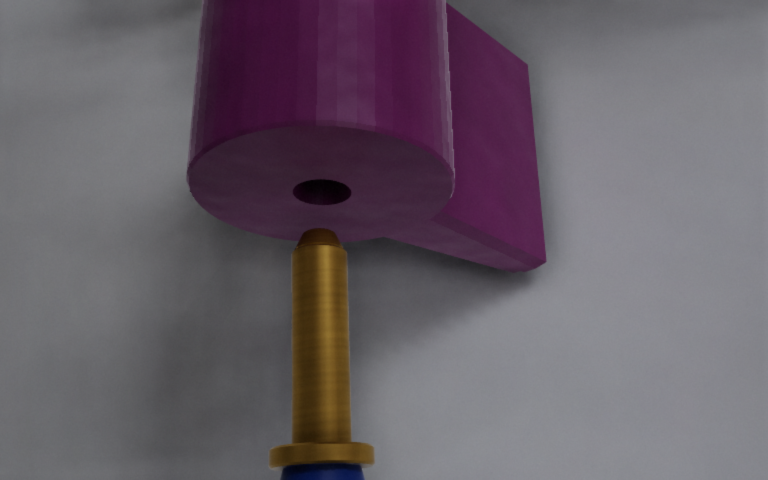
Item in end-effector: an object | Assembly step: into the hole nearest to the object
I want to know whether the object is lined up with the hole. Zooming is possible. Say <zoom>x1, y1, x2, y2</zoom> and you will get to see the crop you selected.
<zoom>140, 140, 480, 480</zoom>
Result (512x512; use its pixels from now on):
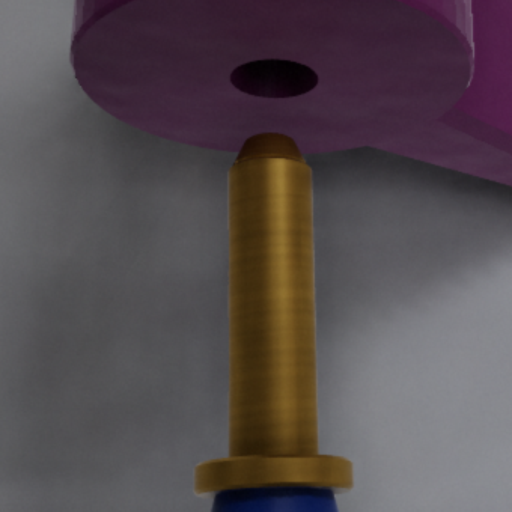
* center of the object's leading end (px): (269, 139)
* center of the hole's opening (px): (274, 79)
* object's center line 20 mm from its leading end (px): (272, 345)
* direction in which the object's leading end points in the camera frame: [-0.04, -0.94, 0.34]
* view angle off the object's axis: 70 degrees
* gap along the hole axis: 0.0064 m
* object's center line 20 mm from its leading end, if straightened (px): (265, 343)
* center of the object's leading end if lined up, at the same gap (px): (273, 139)

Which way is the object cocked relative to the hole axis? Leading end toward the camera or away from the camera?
toward

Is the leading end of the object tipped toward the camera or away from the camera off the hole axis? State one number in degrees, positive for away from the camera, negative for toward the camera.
-3

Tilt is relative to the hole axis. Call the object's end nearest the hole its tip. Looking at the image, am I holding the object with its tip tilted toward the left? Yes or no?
Yes

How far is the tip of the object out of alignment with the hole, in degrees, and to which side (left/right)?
2 degrees, left

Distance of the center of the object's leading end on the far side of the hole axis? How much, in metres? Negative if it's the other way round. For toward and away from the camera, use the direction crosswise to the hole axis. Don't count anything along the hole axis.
0.0002
